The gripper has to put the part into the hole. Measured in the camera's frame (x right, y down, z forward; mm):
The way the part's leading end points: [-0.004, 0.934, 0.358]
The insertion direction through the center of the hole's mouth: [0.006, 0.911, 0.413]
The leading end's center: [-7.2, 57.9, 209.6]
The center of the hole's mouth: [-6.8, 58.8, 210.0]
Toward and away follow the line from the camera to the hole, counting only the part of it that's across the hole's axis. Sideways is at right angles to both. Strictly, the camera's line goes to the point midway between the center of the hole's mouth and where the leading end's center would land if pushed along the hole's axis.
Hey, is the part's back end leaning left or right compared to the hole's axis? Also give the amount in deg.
1° right
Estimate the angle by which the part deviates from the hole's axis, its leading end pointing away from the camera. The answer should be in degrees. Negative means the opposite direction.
-3
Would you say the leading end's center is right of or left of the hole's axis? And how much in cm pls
0.04 cm left
